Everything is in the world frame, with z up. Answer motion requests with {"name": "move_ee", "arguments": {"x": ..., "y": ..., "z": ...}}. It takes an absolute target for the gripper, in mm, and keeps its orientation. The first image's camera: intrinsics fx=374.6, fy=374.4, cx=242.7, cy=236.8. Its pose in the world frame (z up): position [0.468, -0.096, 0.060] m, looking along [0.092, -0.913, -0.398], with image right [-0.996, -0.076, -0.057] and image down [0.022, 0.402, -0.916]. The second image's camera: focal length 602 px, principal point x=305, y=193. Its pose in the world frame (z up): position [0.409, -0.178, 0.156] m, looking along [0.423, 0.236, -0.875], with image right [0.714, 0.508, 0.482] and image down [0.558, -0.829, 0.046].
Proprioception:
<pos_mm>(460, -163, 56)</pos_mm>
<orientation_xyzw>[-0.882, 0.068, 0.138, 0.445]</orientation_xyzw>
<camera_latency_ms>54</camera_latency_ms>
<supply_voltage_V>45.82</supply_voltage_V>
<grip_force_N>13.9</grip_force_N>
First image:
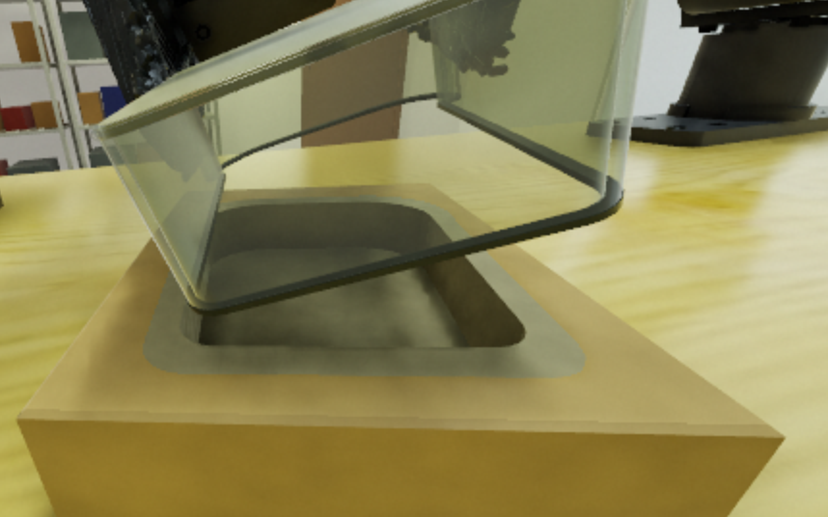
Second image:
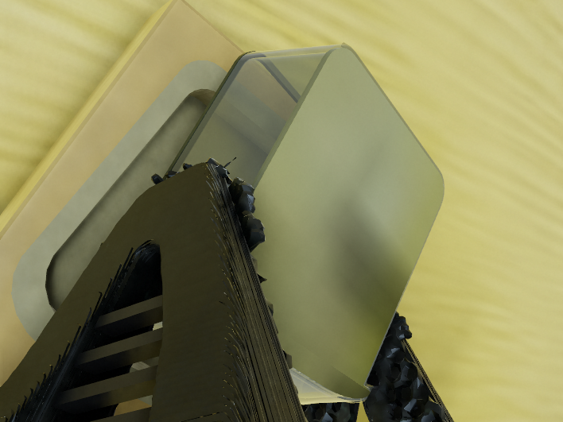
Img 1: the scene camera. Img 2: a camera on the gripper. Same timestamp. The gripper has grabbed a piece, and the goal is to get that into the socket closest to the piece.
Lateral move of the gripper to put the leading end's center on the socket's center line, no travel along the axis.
{"name": "move_ee", "arguments": {"x": 461, "y": -169, "z": 56}}
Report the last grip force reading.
13.9 N
